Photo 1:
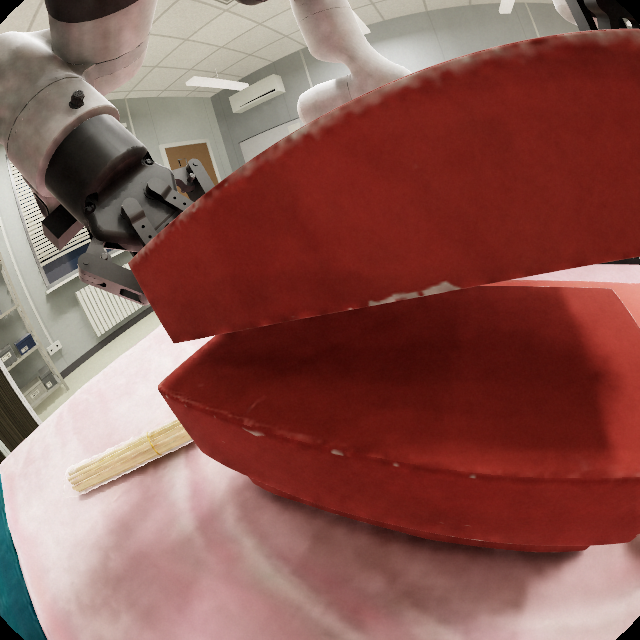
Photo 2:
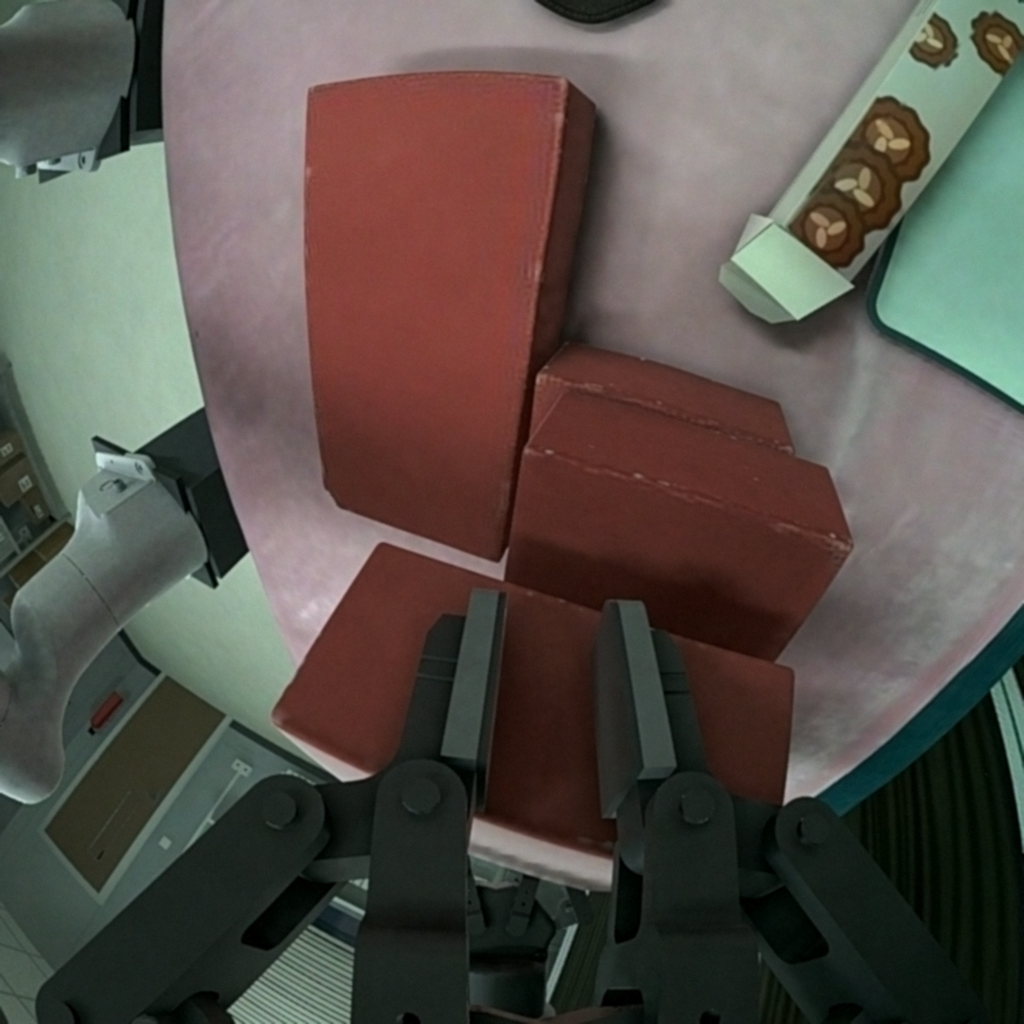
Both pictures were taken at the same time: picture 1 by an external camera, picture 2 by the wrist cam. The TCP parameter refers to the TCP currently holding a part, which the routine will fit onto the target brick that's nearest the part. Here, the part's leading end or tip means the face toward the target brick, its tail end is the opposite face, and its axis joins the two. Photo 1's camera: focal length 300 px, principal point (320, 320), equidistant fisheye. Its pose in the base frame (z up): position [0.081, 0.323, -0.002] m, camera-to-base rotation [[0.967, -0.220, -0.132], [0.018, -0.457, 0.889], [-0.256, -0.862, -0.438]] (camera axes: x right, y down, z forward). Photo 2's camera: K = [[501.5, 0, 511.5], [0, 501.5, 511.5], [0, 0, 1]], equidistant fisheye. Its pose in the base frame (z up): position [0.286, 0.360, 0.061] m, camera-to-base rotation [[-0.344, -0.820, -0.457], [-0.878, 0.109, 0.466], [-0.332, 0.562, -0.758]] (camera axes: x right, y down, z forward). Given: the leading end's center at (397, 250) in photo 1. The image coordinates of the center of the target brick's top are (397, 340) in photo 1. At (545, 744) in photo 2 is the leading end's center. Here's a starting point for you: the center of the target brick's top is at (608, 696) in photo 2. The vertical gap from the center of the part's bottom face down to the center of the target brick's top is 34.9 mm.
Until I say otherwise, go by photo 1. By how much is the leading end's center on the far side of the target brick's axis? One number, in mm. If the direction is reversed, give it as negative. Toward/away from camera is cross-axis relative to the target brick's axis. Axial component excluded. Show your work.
Photo 1: leading end at (397, 250), target brick at (397, 340)
Photo 2: leading end at (545, 744), target brick at (608, 696)
Let g be the gap along the axis, d the offset away from photo 1's camera, and s the offset to the right in photo 1
s ≈ 6.8 mm
In photo 1 it looks 39.9 mm out along the axis: 0.84 g + 0.55 d - 0.02 s = 39.9
In photo 2 it looks -20.8 mm across the axis (right is positive): -0.98 d - 0.22 s = -20.8
Solving: g = 34.8 mm, d = 19.7 mm
Answer: +19.7
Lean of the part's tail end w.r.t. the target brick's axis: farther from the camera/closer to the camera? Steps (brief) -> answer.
If it were straight, the part would be seen about 74° from end-on
It's seen about 76° from end-on
Its tail end leans 76 - 74 = 2° farther from the camera, so its leading end points closer to the camera
Answer: Farther
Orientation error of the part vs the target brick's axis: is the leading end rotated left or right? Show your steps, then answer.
Leading end at (397, 250)
50 mm back along its center line: (354, 146)
If it were straight, that would be at (373, 140)
The difference has a component of 20.0 px left
At about 2.36 px/mm, that's 20.0 / 2.36 = 8.5 mm
Its tail end leans asin(8.5 / 50) = 10° that way, so its leading end points right
Answer: Right
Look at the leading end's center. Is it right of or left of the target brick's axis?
Right
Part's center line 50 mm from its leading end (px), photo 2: (507, 849)
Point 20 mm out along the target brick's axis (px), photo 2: (598, 730)
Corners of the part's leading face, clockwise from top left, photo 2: (375, 535), (808, 662), (610, 815), (447, 762)
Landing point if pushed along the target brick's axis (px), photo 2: (566, 683)
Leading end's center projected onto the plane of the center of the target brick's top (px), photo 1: (408, 317)
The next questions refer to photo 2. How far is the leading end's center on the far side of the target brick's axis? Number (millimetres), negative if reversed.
-1.2
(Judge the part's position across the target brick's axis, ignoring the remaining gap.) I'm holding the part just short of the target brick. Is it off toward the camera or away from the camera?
It's off toward the camera.
